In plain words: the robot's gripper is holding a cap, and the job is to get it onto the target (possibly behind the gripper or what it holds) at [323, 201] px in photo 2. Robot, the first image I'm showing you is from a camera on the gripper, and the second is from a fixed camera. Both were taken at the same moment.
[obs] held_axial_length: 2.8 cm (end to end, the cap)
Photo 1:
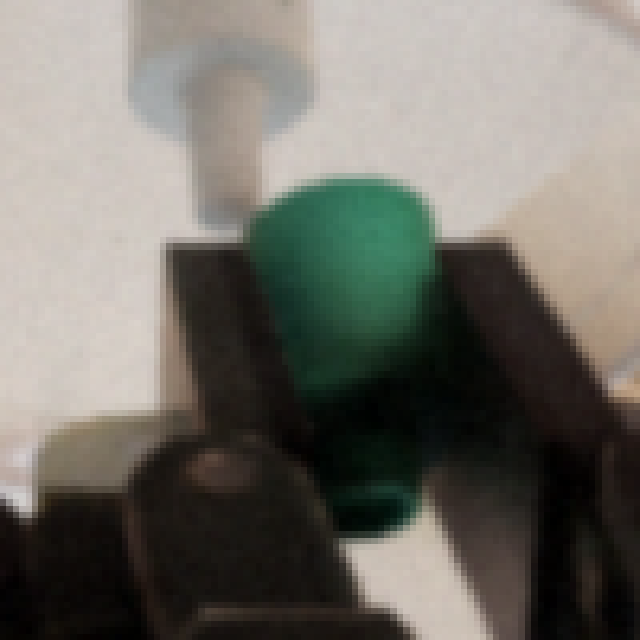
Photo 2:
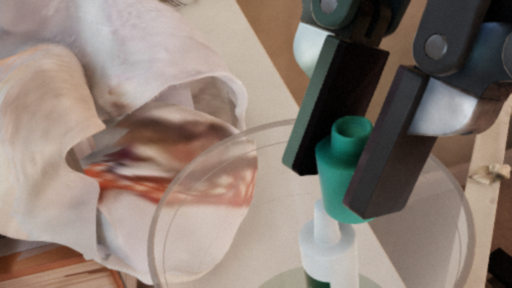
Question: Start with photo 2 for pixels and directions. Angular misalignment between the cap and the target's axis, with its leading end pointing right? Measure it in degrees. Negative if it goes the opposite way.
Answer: 0.3
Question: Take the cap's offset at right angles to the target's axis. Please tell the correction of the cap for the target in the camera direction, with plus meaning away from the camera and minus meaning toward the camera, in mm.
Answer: +3.4 mm
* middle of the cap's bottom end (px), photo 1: x=334, y=232
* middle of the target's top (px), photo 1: x=229, y=228
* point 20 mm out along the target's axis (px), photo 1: x=240, y=421
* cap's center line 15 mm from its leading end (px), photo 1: x=347, y=379
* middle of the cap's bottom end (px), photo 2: x=354, y=202
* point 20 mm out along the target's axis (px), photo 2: x=319, y=150
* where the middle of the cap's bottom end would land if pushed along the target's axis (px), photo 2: x=355, y=209
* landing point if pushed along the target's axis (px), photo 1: x=331, y=205
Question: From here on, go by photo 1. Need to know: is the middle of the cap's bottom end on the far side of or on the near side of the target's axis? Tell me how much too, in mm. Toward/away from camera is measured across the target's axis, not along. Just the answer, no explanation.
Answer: 2.3 mm to the near side
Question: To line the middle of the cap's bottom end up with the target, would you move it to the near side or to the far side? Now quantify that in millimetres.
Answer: 2.3 mm to the far side
